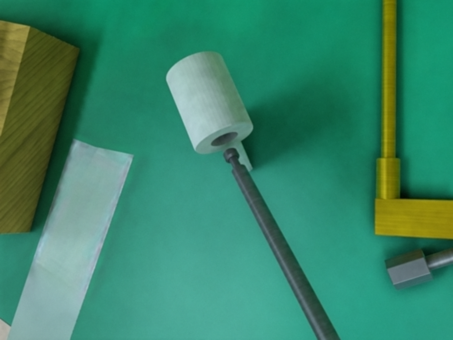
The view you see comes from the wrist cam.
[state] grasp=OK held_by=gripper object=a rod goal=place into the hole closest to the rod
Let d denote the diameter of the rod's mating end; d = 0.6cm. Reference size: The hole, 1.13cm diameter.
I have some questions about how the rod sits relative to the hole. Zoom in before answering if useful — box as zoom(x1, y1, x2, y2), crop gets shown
zoom(180, 100, 320, 240)
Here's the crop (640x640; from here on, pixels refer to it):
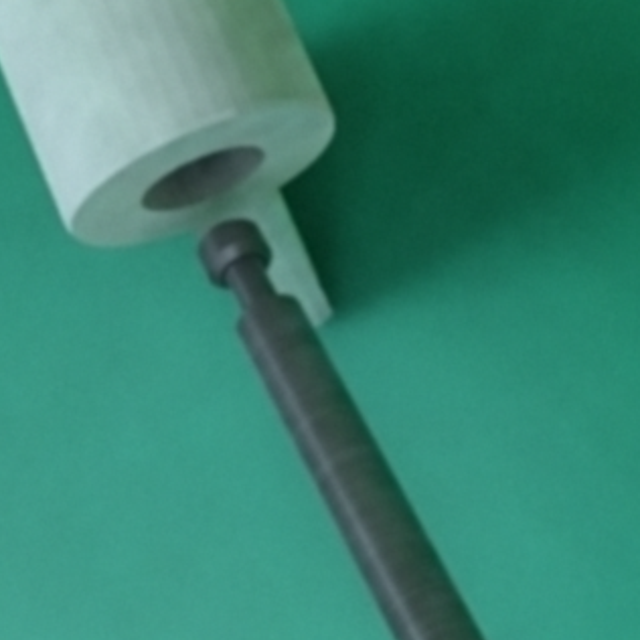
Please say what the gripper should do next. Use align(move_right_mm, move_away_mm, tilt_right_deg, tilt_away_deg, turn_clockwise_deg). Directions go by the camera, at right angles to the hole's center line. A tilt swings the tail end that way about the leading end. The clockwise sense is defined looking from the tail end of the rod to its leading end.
align(0.2, -7.4, -4, 24, 0)
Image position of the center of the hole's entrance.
(203, 179)
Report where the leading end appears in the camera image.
(226, 238)
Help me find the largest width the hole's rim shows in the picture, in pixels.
134
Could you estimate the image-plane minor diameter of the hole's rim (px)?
43
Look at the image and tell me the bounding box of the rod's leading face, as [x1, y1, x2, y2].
[193, 212, 258, 263]
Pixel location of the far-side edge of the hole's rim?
(211, 198)
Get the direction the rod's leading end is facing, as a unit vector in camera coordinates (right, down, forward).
[-0.35, -0.70, 0.63]
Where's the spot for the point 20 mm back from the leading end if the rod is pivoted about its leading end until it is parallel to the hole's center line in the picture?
(315, 445)
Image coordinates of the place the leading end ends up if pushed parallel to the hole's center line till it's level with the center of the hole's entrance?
(211, 204)
